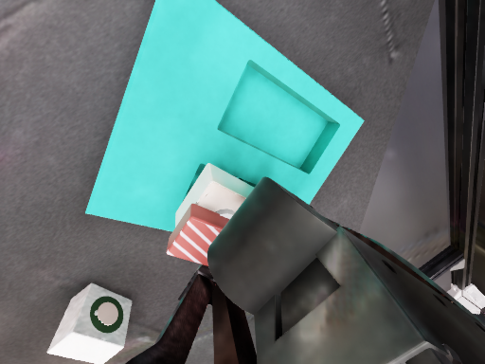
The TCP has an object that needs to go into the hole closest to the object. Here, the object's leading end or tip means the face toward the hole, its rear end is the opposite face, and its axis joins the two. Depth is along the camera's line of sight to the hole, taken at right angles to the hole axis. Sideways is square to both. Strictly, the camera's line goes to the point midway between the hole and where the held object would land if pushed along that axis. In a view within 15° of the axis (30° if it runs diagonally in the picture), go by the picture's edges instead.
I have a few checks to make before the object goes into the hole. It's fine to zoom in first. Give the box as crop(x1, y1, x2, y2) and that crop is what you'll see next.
crop(110, 90, 310, 290)
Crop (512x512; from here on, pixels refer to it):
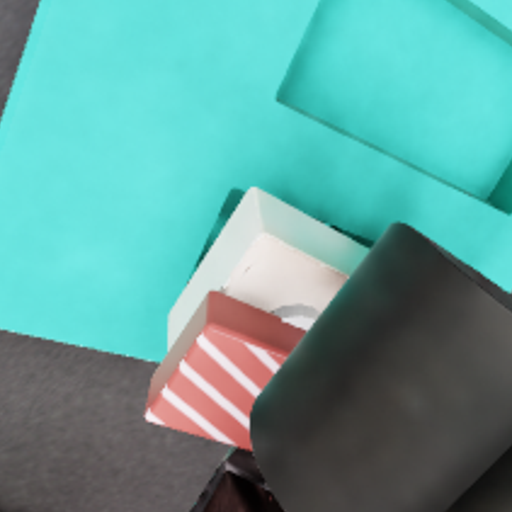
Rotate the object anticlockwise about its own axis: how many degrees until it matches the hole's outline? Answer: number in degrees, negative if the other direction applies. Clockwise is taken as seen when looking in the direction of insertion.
6
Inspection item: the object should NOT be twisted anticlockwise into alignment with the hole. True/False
False
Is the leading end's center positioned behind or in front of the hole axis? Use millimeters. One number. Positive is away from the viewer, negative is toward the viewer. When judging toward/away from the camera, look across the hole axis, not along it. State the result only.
-4
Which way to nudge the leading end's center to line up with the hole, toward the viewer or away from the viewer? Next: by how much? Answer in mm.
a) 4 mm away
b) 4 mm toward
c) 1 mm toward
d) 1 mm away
a
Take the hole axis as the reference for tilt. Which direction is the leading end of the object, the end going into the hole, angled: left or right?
right
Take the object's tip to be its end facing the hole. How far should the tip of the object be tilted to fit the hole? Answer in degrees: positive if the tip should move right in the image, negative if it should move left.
-7°
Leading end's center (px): (342, 312)
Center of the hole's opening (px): (332, 300)
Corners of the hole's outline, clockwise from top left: (231, 186), (471, 279), (405, 383), (166, 325)
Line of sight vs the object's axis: 39°
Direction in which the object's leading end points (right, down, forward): [-0.19, -0.48, 0.86]
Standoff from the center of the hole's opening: 12 mm
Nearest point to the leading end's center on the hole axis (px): (346, 326)
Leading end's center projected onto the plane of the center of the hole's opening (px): (328, 286)
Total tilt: 7°
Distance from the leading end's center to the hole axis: 4 mm
